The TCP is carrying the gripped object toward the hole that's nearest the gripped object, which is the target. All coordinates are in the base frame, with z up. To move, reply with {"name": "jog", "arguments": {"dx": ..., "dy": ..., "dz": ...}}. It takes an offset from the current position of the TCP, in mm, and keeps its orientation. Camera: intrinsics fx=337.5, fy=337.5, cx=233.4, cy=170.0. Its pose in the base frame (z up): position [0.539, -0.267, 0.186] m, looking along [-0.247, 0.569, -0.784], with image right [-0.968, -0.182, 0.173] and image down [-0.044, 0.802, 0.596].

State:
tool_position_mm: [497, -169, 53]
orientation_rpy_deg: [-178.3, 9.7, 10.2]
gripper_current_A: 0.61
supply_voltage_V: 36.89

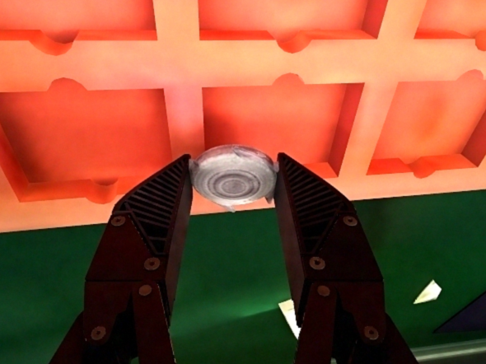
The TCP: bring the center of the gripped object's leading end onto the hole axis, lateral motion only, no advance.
{"name": "jog", "arguments": {"dx": -25, "dy": -12, "dz": 0}}
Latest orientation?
[-178.3, 9.7, 10.2]
